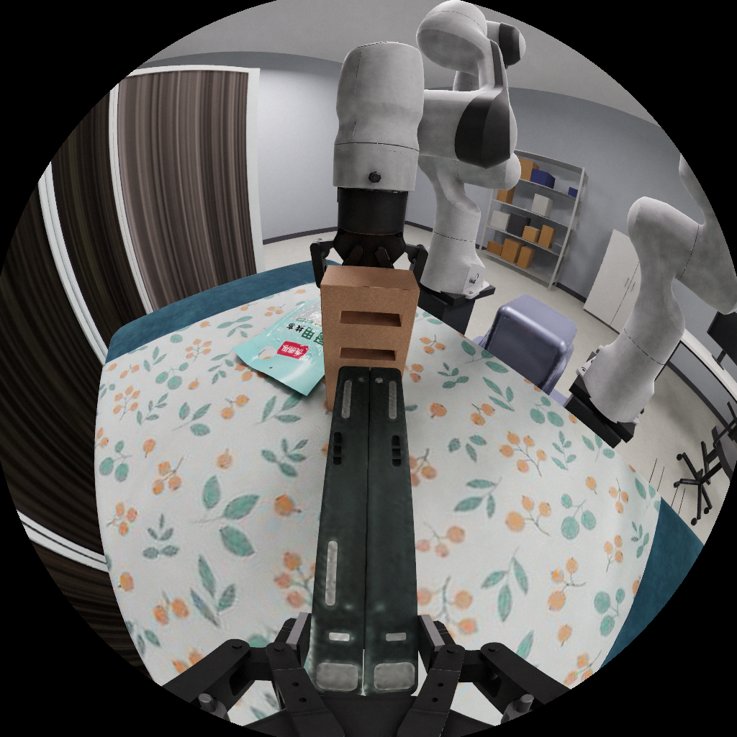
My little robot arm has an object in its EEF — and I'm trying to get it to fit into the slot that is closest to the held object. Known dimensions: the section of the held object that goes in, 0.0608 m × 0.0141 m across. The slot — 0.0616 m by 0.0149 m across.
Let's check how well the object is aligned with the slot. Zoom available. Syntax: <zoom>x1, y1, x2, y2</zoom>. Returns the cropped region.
<zoom>180, 280, 550, 650</zoom>
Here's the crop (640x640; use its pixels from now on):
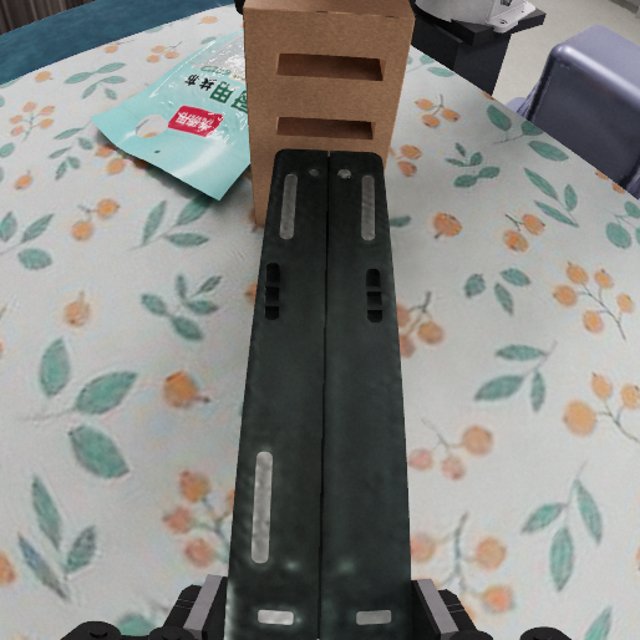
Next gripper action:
Shift the object 1.9 mm to the left and 2.0 mm toward the viewer. Then slide it straight in.
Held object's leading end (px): (328,159)
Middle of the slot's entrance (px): (325,128)
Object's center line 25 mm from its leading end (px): (327,190)
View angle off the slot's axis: 39.3 deg
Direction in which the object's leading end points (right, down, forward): [0.02, -0.67, 0.74]
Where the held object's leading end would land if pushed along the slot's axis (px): (328,130)
